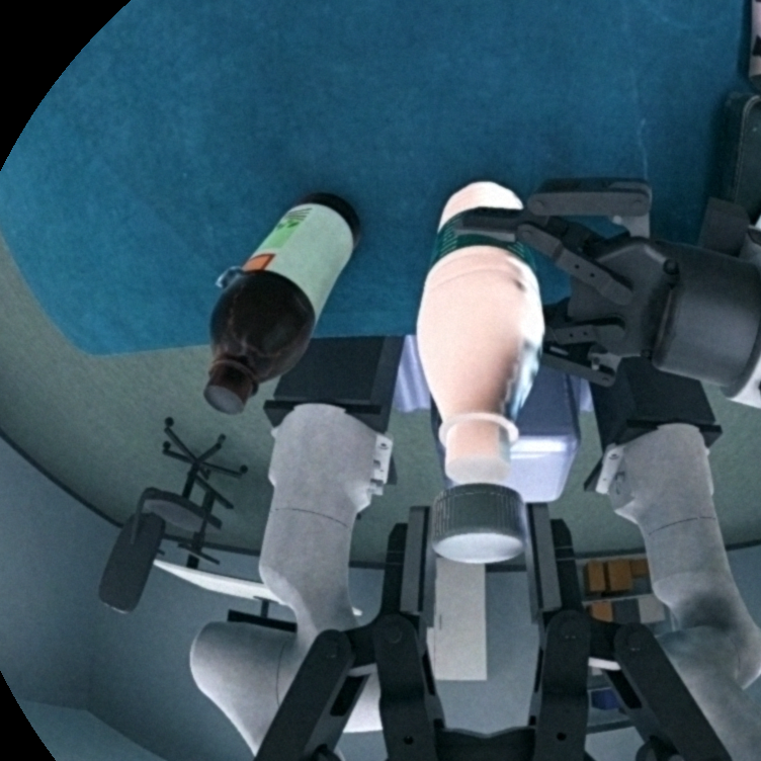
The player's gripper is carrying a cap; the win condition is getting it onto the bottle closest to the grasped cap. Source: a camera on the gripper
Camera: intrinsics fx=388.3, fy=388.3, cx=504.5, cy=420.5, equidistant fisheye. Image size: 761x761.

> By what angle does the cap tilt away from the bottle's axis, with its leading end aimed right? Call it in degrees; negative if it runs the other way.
-1
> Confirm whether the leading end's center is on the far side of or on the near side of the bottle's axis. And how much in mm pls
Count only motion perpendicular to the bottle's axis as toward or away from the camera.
3.0 mm to the near side
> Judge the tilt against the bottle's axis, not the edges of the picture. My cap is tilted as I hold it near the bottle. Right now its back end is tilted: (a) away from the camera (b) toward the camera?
b
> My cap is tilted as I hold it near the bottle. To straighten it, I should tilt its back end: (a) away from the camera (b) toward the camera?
a
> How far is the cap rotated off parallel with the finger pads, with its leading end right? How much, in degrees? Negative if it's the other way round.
0
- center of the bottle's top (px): [478, 471]
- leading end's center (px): [479, 504]
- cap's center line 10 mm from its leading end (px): [479, 530]
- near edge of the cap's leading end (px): [479, 482]
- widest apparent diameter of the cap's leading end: 91 px
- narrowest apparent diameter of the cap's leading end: 40 px
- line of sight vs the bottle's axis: 62°
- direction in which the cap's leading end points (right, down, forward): [-0.05, -0.78, 0.62]
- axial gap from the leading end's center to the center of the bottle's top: 14.8 mm
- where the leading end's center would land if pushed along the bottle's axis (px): [479, 468]
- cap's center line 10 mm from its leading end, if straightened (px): [479, 530]
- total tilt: 3°
